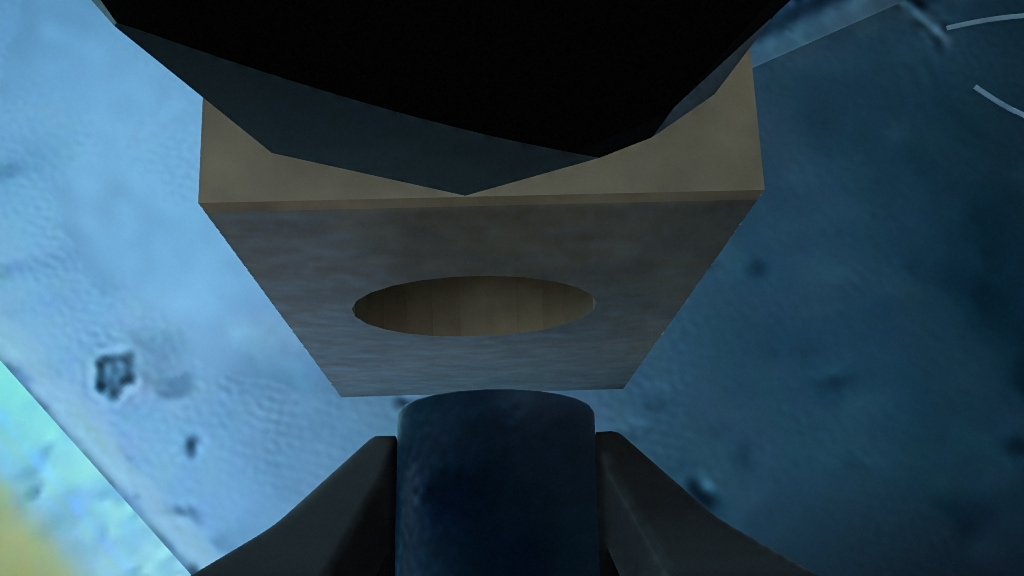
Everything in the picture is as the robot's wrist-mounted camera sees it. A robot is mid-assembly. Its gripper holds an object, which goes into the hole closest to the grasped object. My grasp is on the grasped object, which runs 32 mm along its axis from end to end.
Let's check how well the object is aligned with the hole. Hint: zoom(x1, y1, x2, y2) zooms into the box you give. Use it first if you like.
zoom(300, 146, 730, 576)
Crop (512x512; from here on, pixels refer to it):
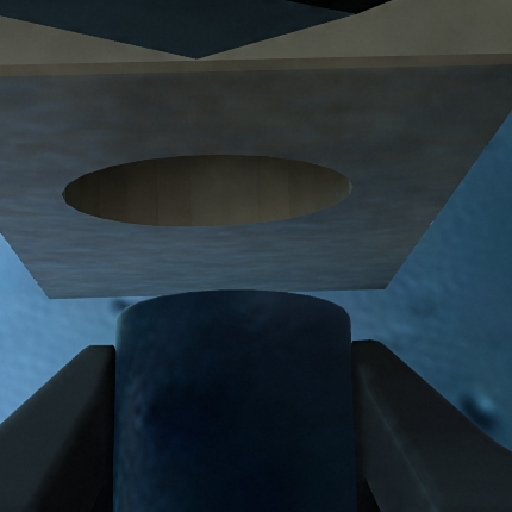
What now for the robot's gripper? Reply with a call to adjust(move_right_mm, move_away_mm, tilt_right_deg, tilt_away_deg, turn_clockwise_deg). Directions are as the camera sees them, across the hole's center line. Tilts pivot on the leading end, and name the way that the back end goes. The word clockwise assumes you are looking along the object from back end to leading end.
adjust(-2.2, -7.7, 1, 4, 0)
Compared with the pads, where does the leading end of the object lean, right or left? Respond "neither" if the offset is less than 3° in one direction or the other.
neither
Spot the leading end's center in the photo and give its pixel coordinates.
(233, 316)
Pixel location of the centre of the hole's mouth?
(208, 194)
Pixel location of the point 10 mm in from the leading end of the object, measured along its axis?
(234, 413)
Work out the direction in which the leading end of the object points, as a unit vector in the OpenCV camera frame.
[-0.01, -0.94, 0.33]
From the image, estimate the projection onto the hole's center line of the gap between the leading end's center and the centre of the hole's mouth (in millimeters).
11.0
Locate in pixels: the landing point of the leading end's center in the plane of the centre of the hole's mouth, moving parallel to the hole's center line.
(230, 212)
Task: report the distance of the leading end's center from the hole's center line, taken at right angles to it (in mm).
8.0
